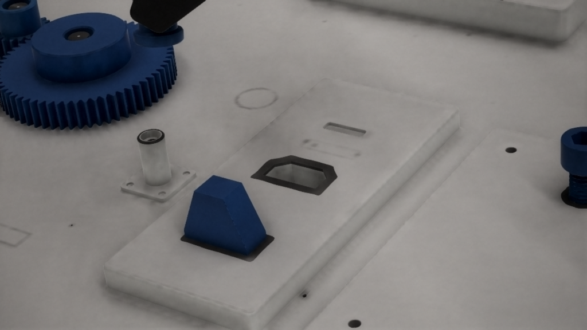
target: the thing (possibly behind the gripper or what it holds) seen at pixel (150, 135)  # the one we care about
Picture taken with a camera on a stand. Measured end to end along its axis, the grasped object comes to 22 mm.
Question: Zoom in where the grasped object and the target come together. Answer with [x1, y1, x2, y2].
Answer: [100, 0, 280, 180]
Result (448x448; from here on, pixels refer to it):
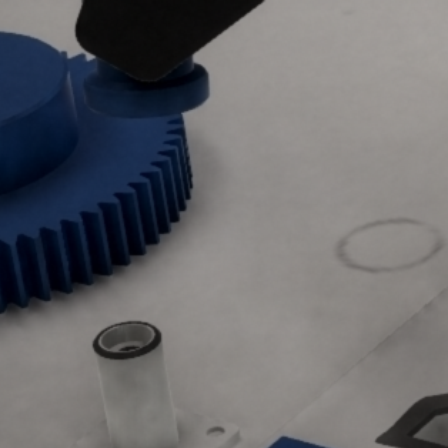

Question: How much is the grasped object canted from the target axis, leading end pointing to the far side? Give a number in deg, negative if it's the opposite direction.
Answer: -9.9

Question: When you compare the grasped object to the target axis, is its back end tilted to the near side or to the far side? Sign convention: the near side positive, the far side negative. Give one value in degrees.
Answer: -9.9

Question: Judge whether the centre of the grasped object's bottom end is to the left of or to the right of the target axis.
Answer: right

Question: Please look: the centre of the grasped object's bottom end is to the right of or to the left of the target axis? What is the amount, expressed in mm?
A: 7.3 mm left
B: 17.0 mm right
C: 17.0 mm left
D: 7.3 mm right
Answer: D

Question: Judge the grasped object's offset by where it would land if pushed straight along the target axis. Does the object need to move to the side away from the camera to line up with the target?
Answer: No

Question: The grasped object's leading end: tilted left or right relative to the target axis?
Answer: left

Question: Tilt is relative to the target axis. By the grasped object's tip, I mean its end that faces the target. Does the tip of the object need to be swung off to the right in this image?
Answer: Yes.
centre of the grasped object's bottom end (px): (147, 102)
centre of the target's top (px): (126, 337)
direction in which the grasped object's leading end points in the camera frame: [0.03, 0.93, 0.36]
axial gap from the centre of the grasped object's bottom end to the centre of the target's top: 29.2 mm
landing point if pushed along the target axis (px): (184, 315)
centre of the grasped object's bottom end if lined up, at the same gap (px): (87, 123)
